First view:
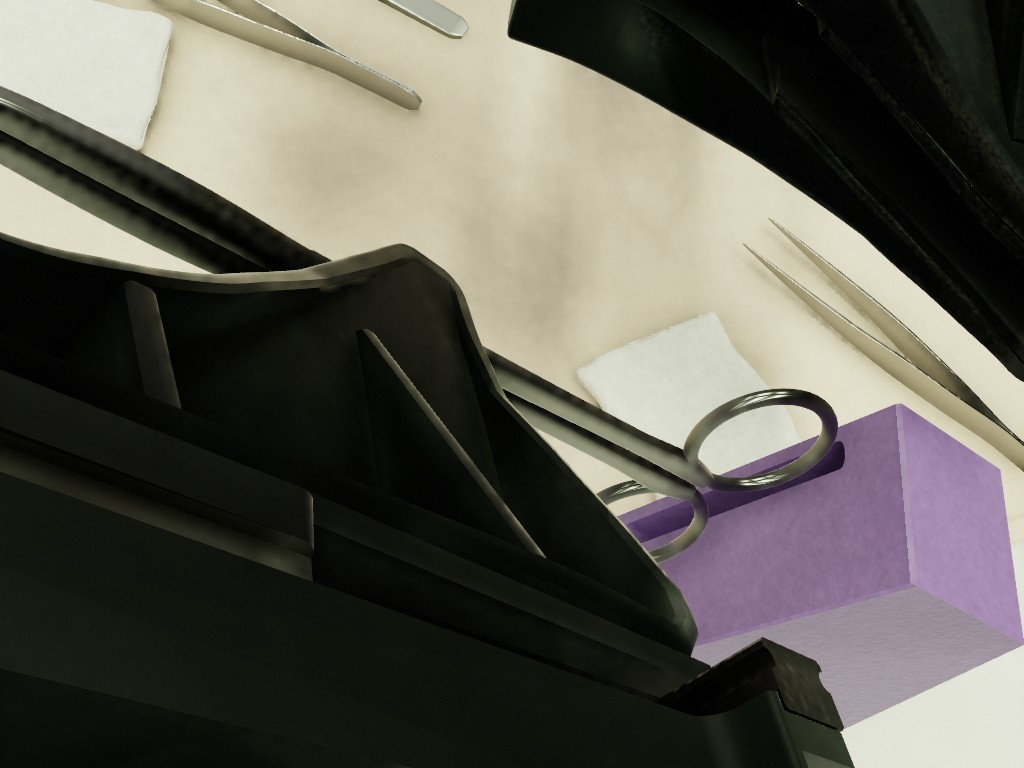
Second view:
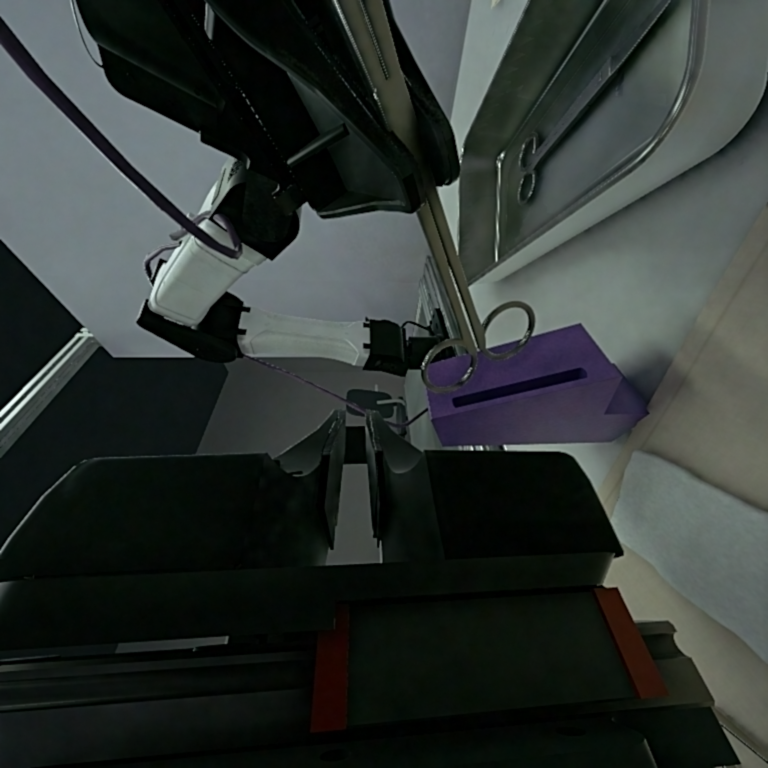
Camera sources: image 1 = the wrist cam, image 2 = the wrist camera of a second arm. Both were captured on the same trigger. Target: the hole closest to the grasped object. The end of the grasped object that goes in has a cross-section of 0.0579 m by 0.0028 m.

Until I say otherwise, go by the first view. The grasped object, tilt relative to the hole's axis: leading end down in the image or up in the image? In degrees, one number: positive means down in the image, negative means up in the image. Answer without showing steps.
0

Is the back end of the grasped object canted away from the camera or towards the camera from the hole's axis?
Towards

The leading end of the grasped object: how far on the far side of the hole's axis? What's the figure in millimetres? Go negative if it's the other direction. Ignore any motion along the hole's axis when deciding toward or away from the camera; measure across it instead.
-14.6

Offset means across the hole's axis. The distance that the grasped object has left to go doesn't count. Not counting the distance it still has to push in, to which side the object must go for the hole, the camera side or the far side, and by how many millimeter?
To the far side, 14.6 mm.

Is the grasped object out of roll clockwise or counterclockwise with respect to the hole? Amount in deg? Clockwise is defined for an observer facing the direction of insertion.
18 degrees counterclockwise

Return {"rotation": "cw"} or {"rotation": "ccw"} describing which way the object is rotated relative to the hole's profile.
{"rotation": "ccw"}
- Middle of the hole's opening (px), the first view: (723, 499)
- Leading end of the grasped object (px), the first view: (741, 509)
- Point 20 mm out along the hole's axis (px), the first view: (656, 463)
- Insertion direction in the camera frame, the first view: [0.77, 0.41, 0.49]
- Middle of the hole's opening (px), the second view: (515, 388)
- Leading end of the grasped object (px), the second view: (485, 371)
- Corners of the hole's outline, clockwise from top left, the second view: (451, 398), (582, 366), (589, 377), (453, 408)
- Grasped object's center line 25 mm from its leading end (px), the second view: (472, 333)
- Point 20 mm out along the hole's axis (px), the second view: (516, 362)
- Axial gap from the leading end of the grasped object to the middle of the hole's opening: 7.5 mm
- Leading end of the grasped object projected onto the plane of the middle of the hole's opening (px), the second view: (486, 380)
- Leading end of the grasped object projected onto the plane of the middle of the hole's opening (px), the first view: (767, 522)

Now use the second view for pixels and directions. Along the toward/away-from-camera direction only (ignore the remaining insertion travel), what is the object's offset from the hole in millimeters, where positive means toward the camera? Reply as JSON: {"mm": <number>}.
{"mm": -5.8}

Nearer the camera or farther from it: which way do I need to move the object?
Nearer the camera.
